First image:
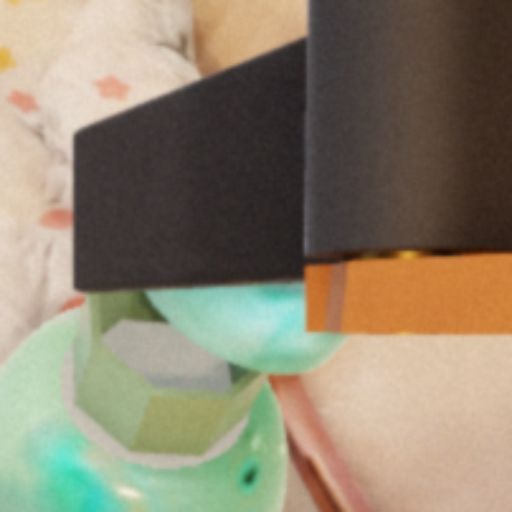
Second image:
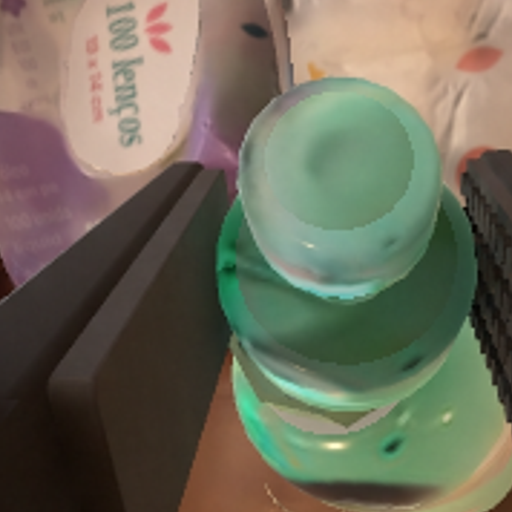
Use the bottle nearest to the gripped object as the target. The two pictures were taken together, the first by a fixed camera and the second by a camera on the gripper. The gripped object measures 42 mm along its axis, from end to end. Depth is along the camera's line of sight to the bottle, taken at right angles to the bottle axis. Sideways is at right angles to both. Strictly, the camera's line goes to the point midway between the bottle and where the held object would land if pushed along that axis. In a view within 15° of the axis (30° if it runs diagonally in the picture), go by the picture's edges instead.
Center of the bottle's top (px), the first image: (180, 322)
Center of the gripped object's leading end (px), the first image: (233, 282)
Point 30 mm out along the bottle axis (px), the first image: (244, 161)
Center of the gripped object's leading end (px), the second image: (349, 300)
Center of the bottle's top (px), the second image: (311, 326)
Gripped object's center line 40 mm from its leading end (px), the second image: (340, 170)
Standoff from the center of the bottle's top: 4.9 mm
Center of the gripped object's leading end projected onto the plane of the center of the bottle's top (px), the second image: (358, 310)
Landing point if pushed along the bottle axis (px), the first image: (224, 304)

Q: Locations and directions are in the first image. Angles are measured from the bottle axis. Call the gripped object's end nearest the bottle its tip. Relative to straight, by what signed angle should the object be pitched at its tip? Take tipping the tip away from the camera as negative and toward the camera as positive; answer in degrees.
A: -9°

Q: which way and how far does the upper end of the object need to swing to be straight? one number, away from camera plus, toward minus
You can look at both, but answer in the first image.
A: -9°

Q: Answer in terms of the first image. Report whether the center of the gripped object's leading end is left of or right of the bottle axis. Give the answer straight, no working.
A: Right

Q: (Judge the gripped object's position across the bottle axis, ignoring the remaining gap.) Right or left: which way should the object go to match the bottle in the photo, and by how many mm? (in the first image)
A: Left, 4.7 mm

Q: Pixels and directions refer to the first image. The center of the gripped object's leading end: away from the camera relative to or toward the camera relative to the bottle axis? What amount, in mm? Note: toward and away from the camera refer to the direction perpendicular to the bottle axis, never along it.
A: Away, 6.4 mm

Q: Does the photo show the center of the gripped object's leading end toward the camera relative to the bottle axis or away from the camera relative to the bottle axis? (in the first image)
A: Away

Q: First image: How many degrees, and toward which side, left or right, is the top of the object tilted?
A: 11 degrees, right

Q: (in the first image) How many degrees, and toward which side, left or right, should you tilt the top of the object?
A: 11 degrees, left
